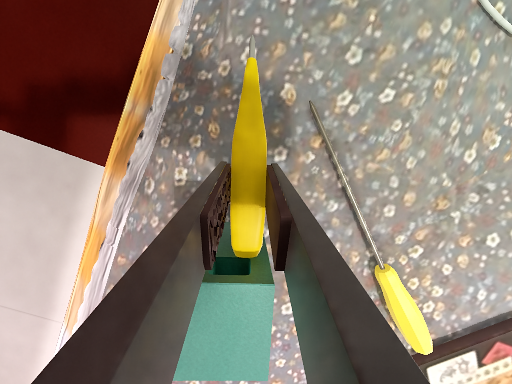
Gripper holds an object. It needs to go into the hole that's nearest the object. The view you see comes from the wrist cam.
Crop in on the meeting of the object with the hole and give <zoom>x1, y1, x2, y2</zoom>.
<zoom>150, 130, 360, 340</zoom>
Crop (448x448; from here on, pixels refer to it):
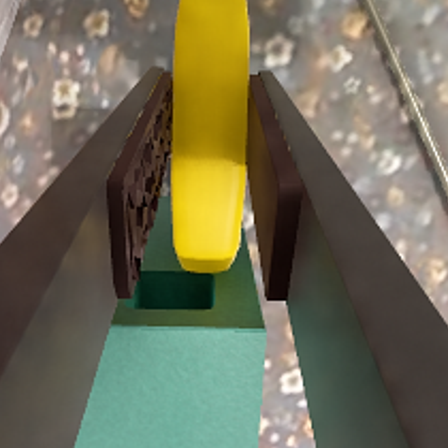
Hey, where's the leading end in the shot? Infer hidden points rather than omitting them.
[205, 263]
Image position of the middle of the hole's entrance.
[172, 288]
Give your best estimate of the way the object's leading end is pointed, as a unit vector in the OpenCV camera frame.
[-0.03, 0.99, 0.12]
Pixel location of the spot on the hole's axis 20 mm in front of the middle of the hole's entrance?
[175, 209]
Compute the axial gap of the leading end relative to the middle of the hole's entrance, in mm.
2 mm
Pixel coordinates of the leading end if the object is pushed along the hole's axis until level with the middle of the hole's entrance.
[205, 271]
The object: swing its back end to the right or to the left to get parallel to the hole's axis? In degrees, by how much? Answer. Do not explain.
Right, 0.9°
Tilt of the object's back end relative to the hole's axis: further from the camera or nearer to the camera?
Further
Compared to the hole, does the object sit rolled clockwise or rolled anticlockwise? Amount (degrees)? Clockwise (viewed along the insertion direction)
Anticlockwise, 1.4°
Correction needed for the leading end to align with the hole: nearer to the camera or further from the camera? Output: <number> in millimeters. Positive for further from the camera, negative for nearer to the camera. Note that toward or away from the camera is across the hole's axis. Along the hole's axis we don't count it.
-9
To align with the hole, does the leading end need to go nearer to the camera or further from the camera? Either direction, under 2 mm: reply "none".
Nearer
